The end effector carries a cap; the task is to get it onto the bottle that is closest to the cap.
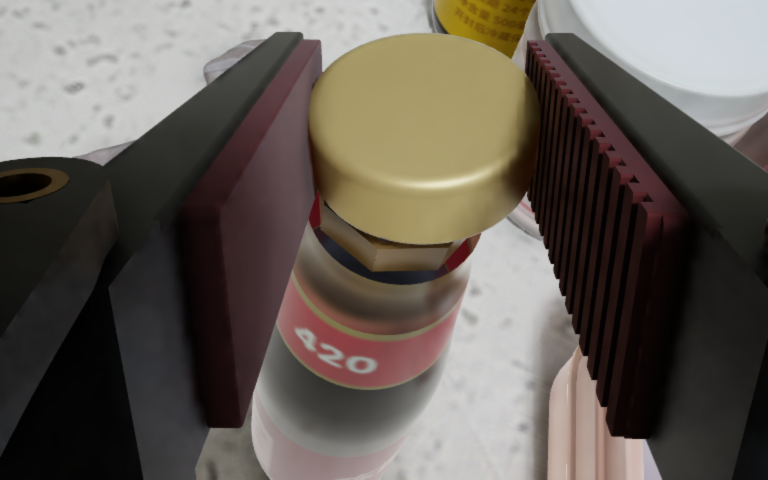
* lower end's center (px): (422, 160)
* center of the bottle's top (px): (405, 174)
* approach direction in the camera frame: [-0.14, 0.44, 0.88]
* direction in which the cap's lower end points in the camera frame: [0.02, 0.63, 0.78]
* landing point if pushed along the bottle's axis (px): (416, 176)
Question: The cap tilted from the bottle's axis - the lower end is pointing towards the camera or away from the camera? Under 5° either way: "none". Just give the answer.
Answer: towards
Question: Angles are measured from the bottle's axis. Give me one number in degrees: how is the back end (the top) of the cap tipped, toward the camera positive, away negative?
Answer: -9°
